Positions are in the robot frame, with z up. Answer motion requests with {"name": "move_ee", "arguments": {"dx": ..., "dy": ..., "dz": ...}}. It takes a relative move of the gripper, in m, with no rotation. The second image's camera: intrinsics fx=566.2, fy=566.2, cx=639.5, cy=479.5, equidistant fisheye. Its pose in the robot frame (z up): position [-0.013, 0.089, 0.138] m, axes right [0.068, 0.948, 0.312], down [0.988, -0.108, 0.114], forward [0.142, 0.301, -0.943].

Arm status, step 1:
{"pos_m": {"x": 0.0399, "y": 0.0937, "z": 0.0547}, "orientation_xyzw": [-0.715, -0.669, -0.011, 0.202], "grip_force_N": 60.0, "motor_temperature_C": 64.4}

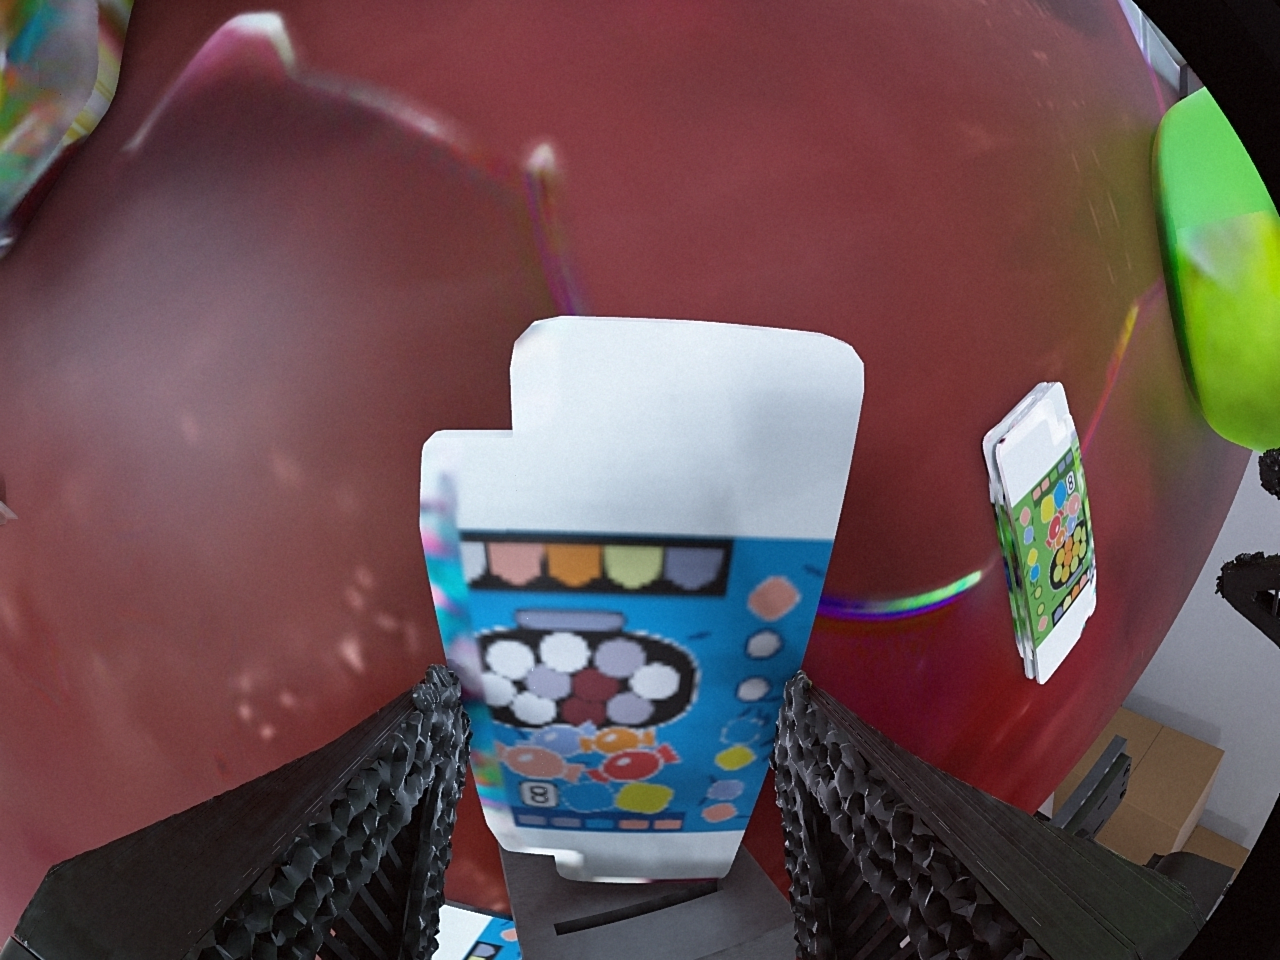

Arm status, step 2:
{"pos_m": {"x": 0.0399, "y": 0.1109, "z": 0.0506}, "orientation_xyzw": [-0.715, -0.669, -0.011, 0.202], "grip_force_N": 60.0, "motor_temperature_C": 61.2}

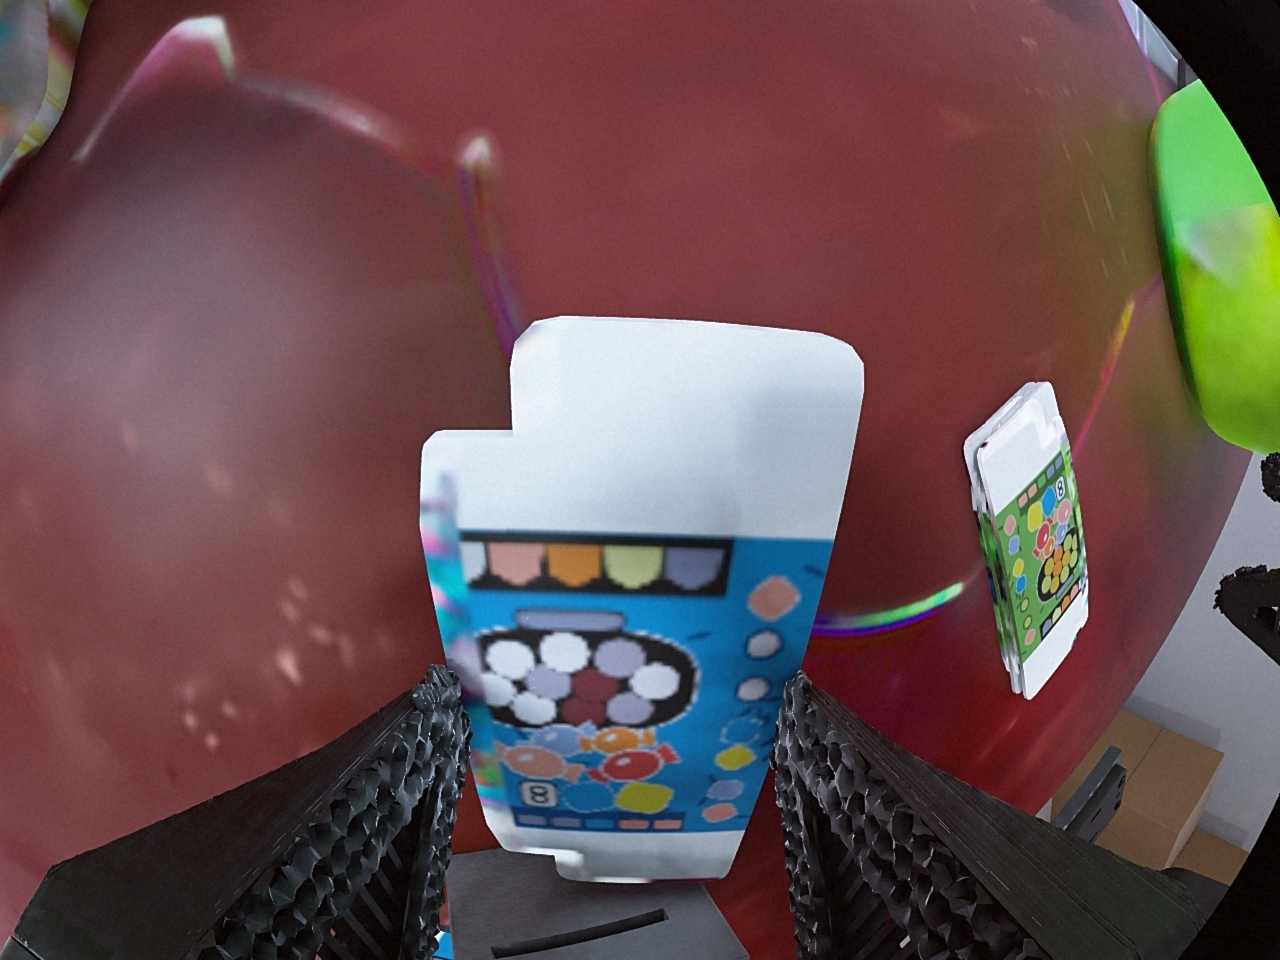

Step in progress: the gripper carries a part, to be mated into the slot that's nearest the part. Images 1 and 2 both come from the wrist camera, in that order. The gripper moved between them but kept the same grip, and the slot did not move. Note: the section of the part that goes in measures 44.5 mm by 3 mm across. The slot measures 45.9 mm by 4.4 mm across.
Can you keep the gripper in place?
{"name": "move_ee", "arguments": {"dx": 0.0000, "dy": 0.0000, "dz": 0.0000}}
